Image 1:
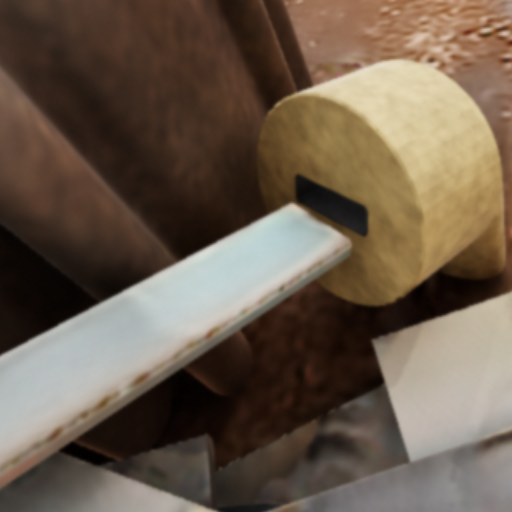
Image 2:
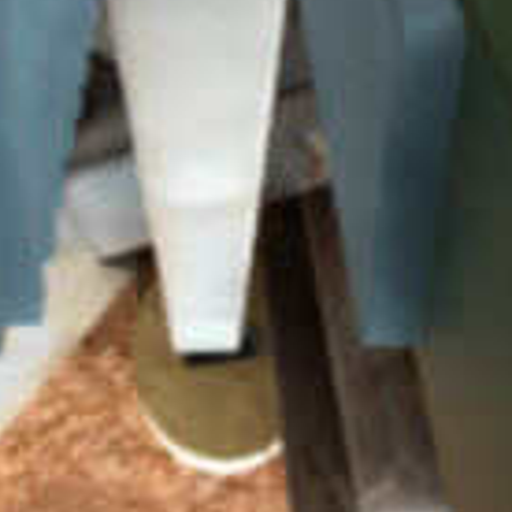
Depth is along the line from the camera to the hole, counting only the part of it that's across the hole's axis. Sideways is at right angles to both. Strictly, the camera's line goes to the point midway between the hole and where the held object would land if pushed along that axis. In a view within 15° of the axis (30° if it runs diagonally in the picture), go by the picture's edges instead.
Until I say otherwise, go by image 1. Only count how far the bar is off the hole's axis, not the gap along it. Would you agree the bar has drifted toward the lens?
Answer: Yes
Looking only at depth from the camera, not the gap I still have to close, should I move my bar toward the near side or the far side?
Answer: Toward the far side.
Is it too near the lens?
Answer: Yes
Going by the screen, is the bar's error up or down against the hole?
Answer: The error is down on the screen.
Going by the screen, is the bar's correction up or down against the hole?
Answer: The correction is up on the screen.
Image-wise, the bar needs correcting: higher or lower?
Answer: Higher
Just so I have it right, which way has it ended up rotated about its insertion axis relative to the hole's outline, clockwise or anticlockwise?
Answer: Clockwise
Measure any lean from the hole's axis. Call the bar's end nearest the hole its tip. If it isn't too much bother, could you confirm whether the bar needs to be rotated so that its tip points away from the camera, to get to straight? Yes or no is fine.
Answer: No
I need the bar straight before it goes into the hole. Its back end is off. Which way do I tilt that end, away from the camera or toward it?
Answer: Away from the camera.
